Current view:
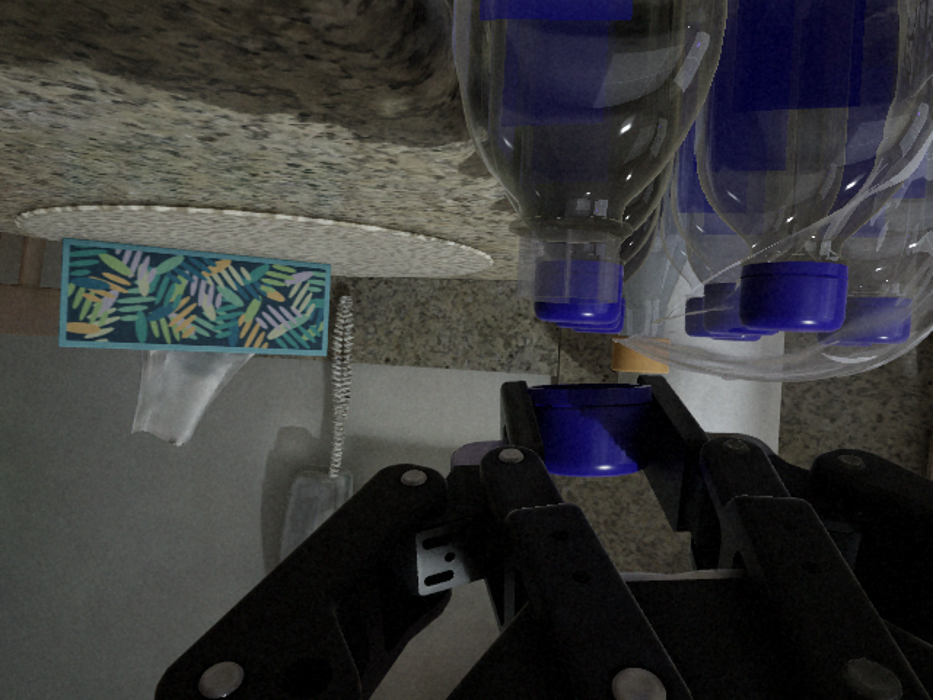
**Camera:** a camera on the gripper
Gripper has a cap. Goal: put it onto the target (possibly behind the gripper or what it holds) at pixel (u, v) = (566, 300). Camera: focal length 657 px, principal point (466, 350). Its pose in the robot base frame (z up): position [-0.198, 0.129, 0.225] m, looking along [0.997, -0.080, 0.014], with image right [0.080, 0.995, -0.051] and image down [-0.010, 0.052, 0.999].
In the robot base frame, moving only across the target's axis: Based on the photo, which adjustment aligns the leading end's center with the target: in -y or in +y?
-y
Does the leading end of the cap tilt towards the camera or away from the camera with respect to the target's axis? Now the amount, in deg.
away, 0.7°
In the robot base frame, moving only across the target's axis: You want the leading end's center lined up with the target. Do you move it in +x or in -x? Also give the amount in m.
Unclear from this view: somewhere between 0.004 m -x and 0.013 m +x. A closer look or another angle would help.
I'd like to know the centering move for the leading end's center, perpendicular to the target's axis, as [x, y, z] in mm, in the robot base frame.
[8.9, -5.4, 0.0]
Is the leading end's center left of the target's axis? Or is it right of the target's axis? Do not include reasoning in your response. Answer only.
right
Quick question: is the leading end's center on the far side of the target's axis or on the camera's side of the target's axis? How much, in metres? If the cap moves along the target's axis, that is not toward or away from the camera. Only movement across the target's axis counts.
Can't tell exactly from this view: probably between 0.024 m to the camera's side and 0.002 m to the camera's side. I'd look again from closer, or from another side.
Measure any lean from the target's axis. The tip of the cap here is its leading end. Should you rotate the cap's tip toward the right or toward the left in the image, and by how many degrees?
Toward the right, 4.4°
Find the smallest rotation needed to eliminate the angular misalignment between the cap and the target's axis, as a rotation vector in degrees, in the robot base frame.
[4, 1, 0]
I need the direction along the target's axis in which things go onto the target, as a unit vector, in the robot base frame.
[0.00, 0.00, -1.00]
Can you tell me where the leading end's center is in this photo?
(586, 386)
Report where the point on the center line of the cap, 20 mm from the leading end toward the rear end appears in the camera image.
(588, 468)
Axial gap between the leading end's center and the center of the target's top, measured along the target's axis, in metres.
0.021 m
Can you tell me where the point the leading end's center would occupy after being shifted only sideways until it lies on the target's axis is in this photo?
(562, 382)
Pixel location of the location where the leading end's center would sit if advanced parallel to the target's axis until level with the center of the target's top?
(591, 298)
